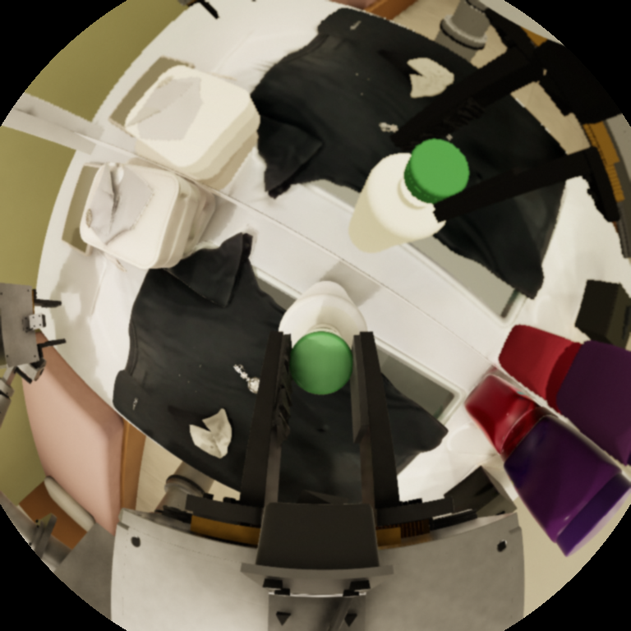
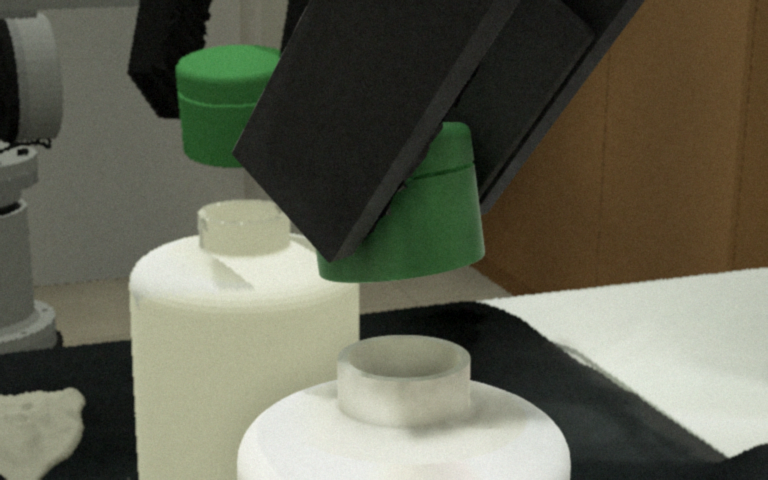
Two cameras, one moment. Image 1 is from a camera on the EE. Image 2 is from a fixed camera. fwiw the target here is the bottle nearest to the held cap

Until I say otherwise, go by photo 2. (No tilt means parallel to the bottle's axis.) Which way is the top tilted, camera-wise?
Away from the camera.

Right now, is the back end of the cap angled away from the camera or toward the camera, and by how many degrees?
Away from the camera, 7 degrees

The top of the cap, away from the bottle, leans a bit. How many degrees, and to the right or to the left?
8° to the left
